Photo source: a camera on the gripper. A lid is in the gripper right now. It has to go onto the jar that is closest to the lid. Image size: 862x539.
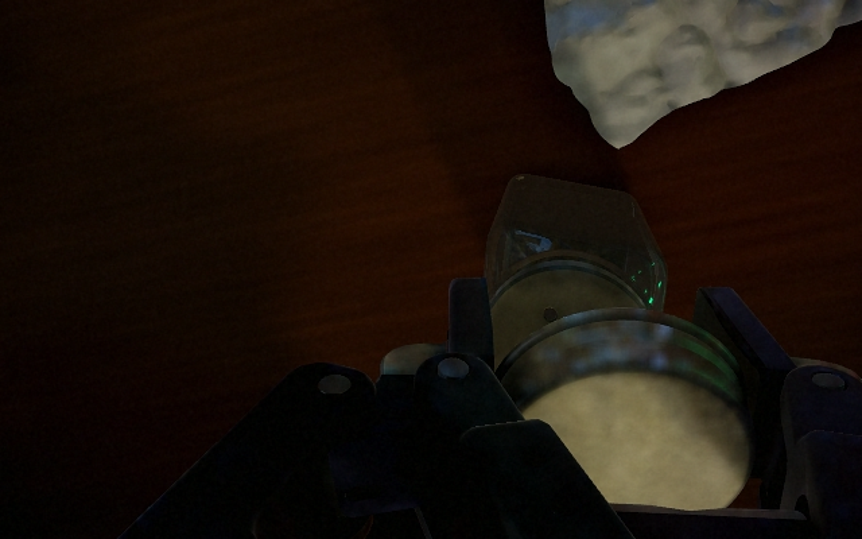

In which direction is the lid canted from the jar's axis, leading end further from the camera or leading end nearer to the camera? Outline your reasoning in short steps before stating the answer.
Leading end at [614, 409]
10 mm back along its center line: [624, 454]
If it were straight, that would be at [620, 434]
The difference has a component of 22.7 px further from the camera
At about 5.61 px/mm, that's 22.7 / 5.61 = 4.0 mm
Its tail end leans asin(4.0 / 10) = 24° that way, so its leading end points nearer to the camera
Answer: Nearer
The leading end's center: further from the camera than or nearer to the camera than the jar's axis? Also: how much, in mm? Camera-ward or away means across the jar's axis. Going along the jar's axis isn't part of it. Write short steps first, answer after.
Leading end at [614, 409], jar at [567, 361]
Gap along the axis ≈ 35.5 mm
Pushed straight on, it lands at [599, 344]
Its miss has a component of 12.3 px nearer to the camera
Scale that way ≈ 4.32 px/mm
Offset = 12.3 / 4.32 = 2.8 mm
Answer: 2.8 mm nearer
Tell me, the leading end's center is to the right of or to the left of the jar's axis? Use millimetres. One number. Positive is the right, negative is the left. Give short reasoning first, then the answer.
Leading end at [614, 409], jar at [567, 361]
Gap along the axis ≈ 35.5 mm
Pushed straight on, it lands at [599, 344]
Its miss has a component of 34.0 px to the right
Scale that way ≈ 4.61 px/mm
Offset = 34.0 / 4.61 = 7.4 mm
Answer: 7.4
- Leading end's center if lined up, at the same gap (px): [575, 429]
